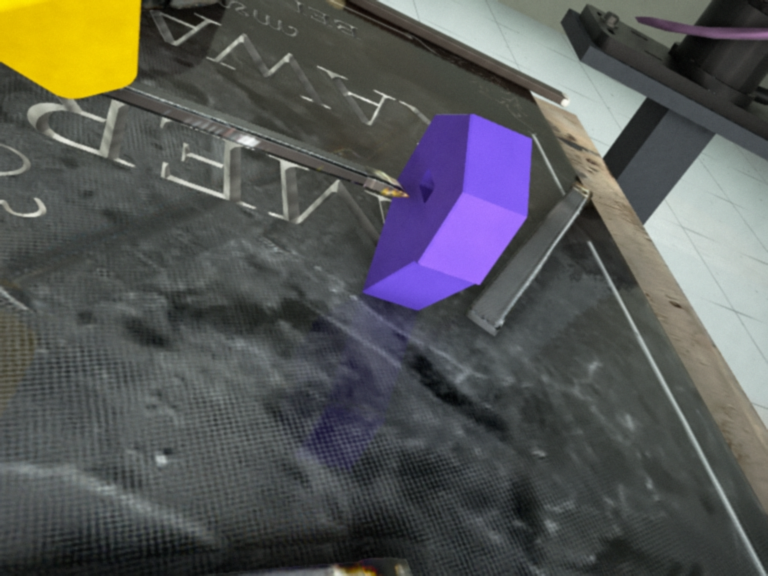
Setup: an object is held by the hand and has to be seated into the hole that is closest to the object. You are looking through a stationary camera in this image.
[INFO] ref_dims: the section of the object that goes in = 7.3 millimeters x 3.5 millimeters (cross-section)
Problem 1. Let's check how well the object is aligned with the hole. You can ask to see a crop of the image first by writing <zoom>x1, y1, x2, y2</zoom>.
<zoom>270, 100, 470, 300</zoom>
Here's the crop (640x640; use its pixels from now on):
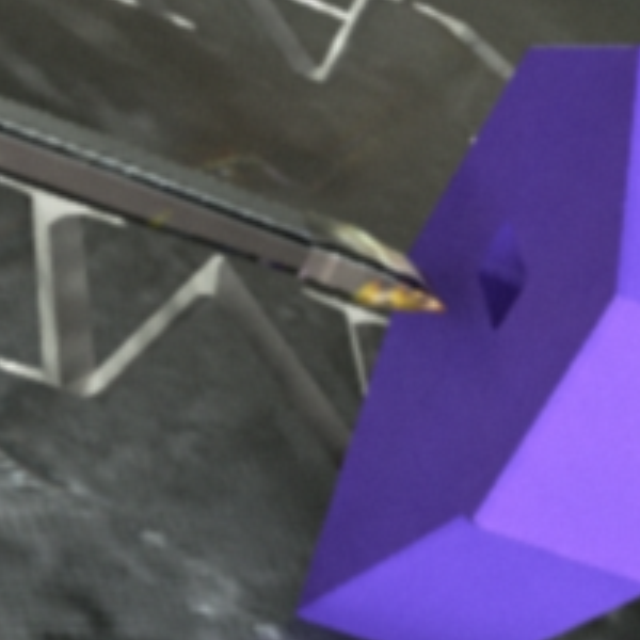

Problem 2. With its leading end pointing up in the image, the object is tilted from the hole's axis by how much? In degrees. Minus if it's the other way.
1

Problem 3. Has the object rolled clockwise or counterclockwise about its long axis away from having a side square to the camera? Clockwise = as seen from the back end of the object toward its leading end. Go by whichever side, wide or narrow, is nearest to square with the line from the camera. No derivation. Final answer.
Clockwise

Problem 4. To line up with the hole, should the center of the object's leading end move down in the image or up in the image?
Up

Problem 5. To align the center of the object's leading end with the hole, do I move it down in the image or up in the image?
Up

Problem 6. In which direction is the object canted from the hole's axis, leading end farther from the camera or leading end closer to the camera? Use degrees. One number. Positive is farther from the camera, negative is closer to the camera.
1

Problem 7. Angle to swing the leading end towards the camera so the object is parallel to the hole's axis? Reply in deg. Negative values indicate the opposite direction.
1

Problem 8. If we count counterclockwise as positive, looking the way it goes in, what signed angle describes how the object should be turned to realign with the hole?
-10°
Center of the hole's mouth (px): (501, 274)
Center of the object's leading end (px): (434, 292)
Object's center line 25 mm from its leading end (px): (119, 178)
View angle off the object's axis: 68°
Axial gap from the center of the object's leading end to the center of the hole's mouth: 4.6 mm
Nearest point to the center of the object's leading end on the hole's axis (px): (446, 252)
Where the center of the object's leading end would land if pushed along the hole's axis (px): (489, 313)
